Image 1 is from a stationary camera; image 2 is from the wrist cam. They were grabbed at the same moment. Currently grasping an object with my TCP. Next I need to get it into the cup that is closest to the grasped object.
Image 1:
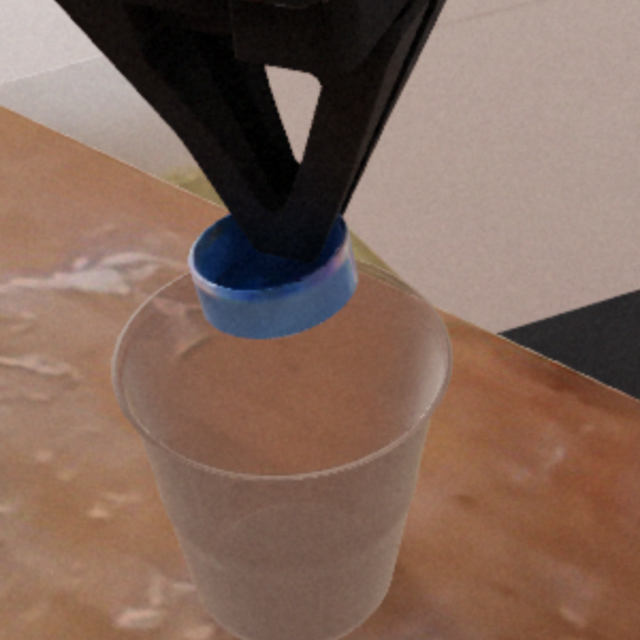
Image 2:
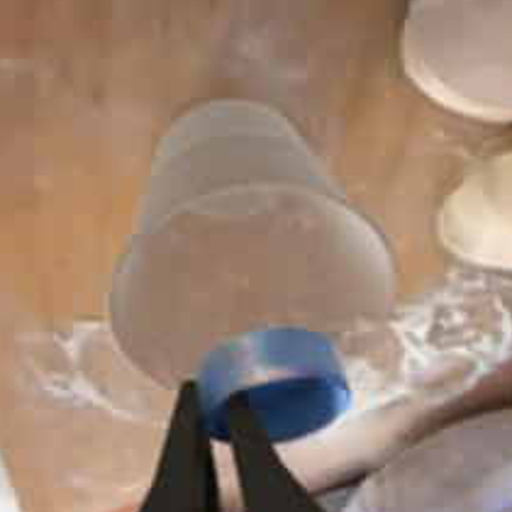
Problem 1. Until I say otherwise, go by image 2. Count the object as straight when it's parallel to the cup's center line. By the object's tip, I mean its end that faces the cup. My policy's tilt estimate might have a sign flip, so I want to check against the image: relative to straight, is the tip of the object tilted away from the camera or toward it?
The tip is tilted toward the camera.
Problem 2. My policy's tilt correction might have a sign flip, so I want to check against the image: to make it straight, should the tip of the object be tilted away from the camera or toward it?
The tip should be tilted away from the camera.
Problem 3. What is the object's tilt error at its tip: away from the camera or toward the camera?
The tip is off by 10.4° toward the camera.
